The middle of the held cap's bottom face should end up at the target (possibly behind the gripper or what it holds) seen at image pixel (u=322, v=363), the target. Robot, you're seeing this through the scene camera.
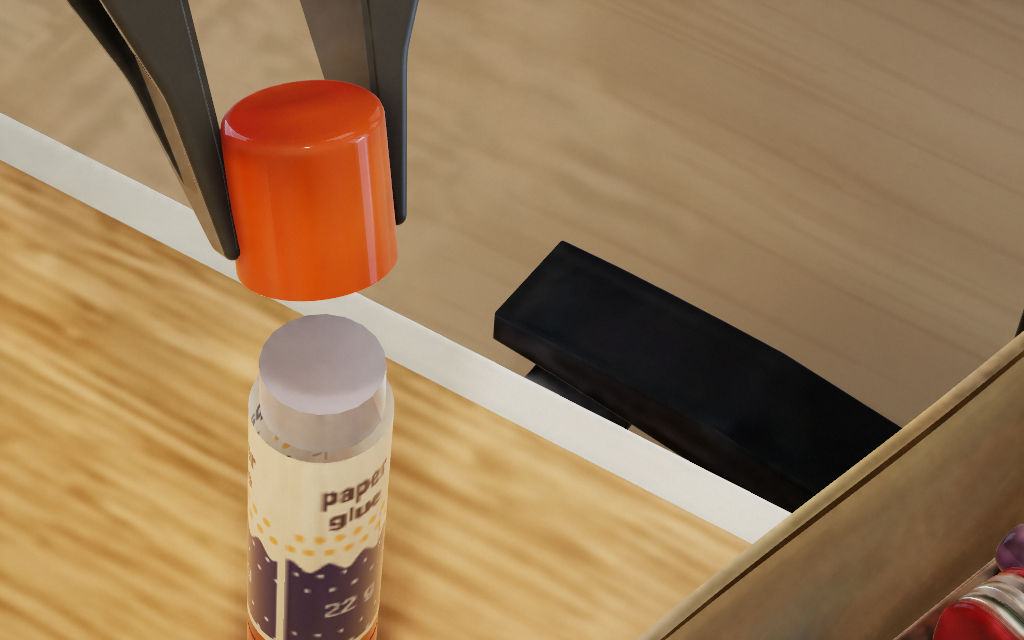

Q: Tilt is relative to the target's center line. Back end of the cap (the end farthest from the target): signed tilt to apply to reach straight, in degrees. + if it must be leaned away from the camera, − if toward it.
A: -22°
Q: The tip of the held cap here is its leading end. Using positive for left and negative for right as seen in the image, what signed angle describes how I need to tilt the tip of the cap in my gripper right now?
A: 7°
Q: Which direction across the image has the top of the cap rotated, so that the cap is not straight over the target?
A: Left
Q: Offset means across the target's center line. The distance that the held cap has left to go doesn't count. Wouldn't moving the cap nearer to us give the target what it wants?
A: Yes
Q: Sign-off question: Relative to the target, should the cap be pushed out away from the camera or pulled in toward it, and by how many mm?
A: In toward the camera, 1.9 mm
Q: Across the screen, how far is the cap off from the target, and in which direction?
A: 0.9 mm to the left
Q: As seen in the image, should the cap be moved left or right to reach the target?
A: Right
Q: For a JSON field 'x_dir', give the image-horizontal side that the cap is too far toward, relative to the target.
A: left
